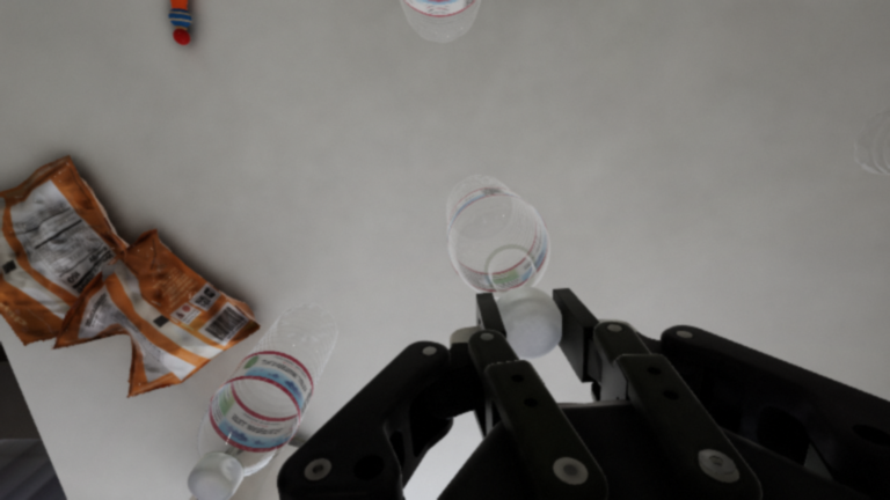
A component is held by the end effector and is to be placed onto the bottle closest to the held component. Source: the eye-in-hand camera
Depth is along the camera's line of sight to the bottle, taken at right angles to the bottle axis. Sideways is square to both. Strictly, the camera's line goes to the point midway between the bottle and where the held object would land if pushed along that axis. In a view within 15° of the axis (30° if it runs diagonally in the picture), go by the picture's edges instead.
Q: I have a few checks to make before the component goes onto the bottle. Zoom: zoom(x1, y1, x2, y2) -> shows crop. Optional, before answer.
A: zoom(420, 200, 570, 350)
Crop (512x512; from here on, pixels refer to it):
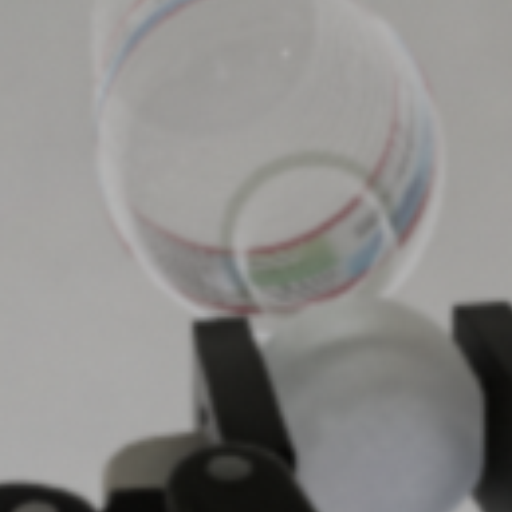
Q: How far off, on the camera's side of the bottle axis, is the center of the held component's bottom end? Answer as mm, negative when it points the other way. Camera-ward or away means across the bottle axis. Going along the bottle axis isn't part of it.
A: -4.0
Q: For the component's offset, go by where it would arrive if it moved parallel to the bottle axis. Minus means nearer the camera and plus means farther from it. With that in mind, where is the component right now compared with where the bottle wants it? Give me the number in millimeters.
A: +4.0 mm
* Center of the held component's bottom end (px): (355, 402)
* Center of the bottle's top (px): (322, 264)
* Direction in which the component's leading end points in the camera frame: [-0.01, -0.26, 0.97]
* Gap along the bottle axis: 32.9 mm
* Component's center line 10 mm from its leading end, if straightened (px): (373, 442)
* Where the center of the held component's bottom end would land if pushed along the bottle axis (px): (308, 298)
